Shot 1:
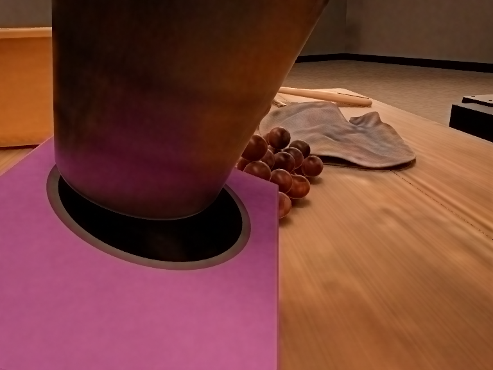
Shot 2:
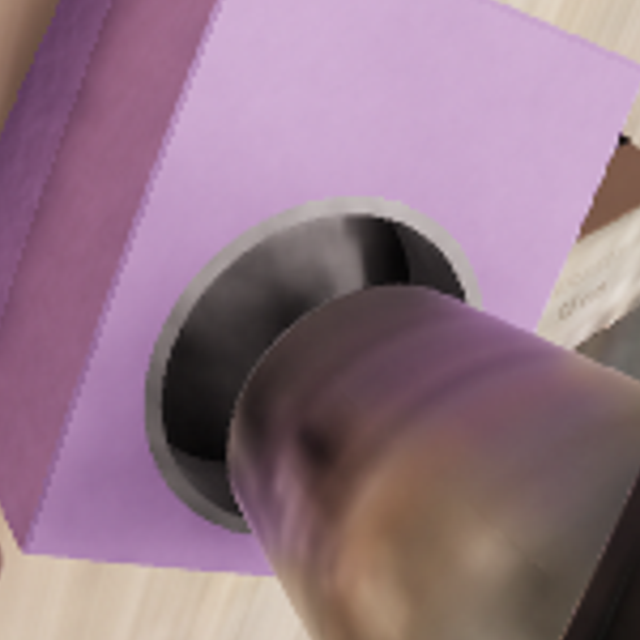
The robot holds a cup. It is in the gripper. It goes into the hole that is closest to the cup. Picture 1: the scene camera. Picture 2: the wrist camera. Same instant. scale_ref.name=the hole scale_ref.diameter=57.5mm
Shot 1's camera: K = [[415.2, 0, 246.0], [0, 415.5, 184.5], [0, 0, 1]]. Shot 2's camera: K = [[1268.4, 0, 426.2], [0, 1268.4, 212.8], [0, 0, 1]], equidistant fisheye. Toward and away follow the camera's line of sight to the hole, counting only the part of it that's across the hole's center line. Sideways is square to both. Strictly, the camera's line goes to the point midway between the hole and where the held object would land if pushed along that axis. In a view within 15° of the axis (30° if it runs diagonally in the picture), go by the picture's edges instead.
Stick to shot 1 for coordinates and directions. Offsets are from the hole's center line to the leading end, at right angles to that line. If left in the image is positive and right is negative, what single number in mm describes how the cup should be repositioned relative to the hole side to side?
-7.1 mm
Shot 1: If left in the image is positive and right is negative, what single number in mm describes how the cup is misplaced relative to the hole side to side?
+7.1 mm
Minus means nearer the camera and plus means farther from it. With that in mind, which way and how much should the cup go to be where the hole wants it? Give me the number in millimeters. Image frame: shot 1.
-6.0 mm
